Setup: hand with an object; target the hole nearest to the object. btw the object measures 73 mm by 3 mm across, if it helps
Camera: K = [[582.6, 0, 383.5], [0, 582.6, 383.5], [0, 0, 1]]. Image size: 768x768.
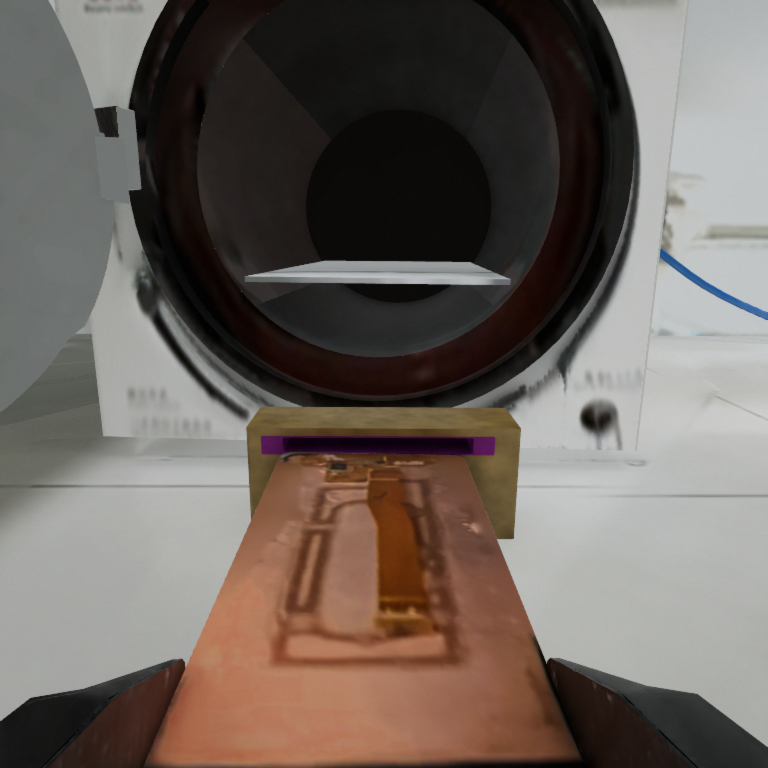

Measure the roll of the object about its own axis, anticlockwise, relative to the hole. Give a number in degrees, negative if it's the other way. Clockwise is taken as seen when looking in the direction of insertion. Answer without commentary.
-1
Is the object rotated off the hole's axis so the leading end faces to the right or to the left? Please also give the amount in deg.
0°
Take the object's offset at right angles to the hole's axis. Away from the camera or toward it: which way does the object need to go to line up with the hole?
toward
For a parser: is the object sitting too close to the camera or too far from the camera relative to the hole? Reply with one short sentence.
It is too far from the camera.
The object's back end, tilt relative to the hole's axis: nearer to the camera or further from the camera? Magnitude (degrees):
0°
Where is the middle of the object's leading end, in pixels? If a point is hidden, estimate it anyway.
[372, 456]
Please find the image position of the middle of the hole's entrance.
[378, 445]
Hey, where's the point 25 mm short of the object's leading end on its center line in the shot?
[372, 481]
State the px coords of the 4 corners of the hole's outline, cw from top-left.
[282, 437], [473, 438], [473, 453], [283, 452]
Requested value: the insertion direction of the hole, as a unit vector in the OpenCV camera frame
[-0.01, -0.24, 0.97]
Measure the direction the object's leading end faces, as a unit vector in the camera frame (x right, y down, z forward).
[-0.01, -0.24, 0.97]
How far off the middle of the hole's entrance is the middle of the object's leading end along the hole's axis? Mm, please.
0.9 mm
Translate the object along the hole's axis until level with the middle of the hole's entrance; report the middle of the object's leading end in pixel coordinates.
[372, 455]
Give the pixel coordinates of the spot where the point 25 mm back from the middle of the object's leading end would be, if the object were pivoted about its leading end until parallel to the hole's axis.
[371, 481]
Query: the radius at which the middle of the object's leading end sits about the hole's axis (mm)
4.9
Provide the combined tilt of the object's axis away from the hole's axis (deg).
1
